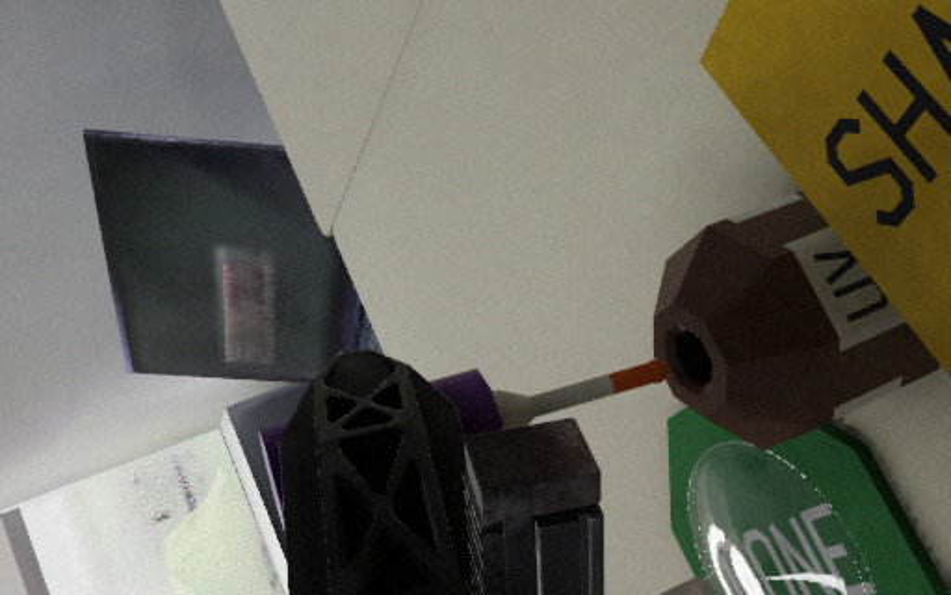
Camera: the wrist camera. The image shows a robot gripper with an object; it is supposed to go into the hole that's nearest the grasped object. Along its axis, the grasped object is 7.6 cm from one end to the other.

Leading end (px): (666, 368)
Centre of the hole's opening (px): (688, 360)
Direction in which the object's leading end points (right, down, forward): [0.94, -0.24, 0.25]
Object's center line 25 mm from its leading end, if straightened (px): (556, 415)
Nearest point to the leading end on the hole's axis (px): (657, 373)
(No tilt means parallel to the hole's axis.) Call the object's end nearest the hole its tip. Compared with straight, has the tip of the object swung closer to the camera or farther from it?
closer
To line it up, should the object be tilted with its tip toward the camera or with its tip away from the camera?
Tilt it 8° with its tip away from the camera.
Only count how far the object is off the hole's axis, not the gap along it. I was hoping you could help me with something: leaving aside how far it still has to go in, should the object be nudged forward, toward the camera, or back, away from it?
back
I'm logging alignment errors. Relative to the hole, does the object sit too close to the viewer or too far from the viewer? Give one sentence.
It sits too close to the viewer.
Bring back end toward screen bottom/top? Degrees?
Toward screen bottom, 6°
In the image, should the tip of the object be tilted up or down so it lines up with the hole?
up
